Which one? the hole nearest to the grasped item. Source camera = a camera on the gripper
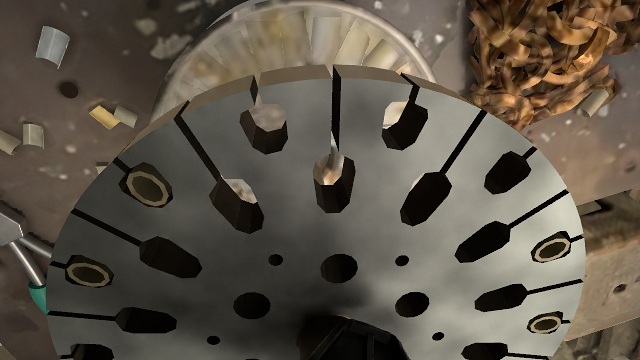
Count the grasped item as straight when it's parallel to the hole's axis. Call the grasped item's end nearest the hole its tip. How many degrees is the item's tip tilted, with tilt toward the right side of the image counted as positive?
4°
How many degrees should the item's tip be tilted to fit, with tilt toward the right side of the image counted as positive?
-4°
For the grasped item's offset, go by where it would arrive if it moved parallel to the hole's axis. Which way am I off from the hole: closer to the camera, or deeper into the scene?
Deeper into the scene.
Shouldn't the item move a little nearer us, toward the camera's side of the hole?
Yes
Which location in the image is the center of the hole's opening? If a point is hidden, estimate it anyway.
(306, 158)
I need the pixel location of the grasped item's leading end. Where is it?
(307, 173)
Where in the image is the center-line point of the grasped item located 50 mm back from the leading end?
(316, 239)
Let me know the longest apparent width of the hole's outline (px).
56 px
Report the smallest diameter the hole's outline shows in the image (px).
51 px
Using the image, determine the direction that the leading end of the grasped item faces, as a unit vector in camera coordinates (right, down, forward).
[-0.09, -0.46, 0.88]
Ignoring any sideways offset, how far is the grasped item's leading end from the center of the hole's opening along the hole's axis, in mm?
3.3 mm
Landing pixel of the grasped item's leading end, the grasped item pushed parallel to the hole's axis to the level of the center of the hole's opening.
(306, 170)
